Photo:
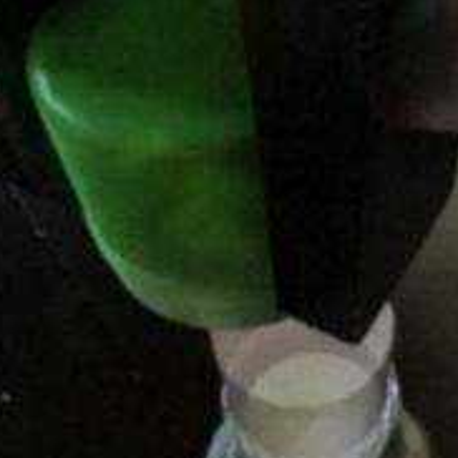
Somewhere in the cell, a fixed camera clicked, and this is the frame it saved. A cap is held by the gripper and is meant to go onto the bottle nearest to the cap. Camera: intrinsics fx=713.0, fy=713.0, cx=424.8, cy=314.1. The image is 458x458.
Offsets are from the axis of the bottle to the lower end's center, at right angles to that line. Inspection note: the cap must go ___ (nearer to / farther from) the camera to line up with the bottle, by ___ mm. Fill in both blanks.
Nearer to, 5.5 mm
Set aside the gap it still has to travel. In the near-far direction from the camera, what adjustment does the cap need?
Move it nearer the camera.
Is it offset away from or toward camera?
Away
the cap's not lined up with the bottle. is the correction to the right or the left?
to the right
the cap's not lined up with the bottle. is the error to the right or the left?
to the left
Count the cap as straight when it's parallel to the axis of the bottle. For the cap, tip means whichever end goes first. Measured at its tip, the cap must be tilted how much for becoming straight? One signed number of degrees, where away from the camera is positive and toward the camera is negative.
+3°
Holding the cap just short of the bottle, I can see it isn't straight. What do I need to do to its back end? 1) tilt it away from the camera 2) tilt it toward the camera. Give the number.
2
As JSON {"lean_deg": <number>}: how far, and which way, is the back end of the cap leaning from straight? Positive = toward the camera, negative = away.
{"lean_deg": -3}
